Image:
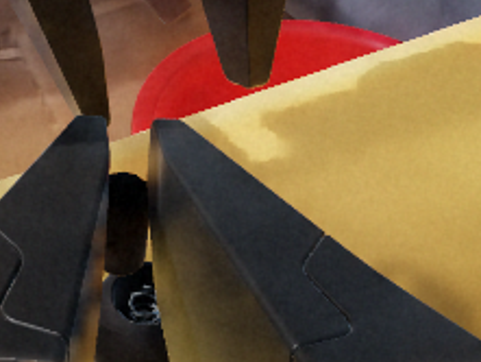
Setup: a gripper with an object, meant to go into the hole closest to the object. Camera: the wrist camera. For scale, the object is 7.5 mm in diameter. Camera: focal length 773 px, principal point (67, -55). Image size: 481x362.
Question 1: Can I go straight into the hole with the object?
Not yet. Tilt the object's top 6 degrees left and 3 degrees towards the camera, pivoting on its bottom. Shift the object 4 mm right and 4 mm towards the camera. Then slide it straight in.
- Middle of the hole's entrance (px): (145, 293)
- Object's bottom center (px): (118, 256)
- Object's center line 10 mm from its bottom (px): (123, 203)
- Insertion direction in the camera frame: [0.06, 0.88, 0.47]
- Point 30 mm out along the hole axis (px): (141, 130)
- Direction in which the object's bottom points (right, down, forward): [-0.04, 0.91, 0.42]
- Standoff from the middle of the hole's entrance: 3 mm
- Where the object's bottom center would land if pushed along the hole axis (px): (119, 269)
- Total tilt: 7 degrees
